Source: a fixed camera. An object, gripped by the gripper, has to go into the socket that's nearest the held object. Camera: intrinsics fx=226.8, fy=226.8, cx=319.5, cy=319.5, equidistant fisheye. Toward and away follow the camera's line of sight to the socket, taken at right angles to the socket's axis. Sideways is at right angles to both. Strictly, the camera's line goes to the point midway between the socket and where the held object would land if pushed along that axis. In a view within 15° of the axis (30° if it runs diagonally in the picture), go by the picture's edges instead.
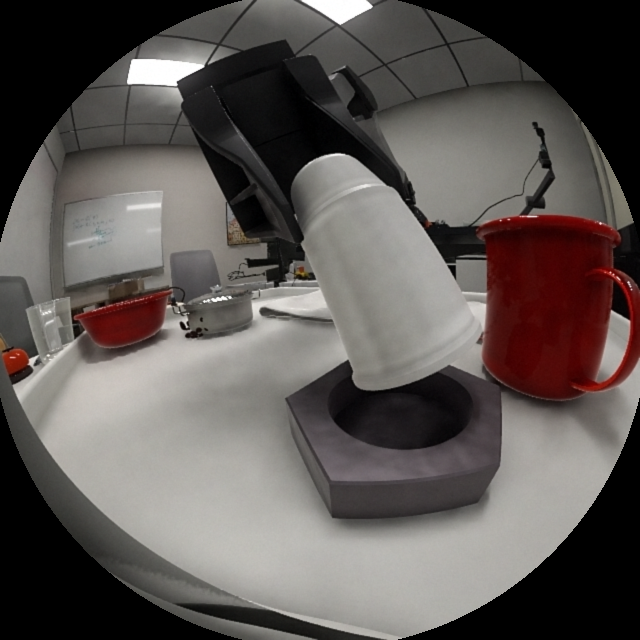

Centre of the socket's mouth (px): (401, 397)
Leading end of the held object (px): (417, 353)
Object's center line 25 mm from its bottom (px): (385, 283)
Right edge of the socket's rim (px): (472, 399)
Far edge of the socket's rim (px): (405, 366)
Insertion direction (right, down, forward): [0.07, 0.97, 0.22]
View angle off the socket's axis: 57.6 degrees
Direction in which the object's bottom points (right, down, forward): [0.43, 0.90, -0.05]
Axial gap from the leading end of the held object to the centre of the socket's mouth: 14.9 mm
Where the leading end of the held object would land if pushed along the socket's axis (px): (414, 392)

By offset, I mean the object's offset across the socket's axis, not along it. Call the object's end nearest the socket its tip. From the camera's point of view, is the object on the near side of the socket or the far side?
The far side.

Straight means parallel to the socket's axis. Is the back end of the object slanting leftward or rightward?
It slants leftward.

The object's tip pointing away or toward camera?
toward

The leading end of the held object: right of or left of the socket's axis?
Right

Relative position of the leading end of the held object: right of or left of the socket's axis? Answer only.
Right
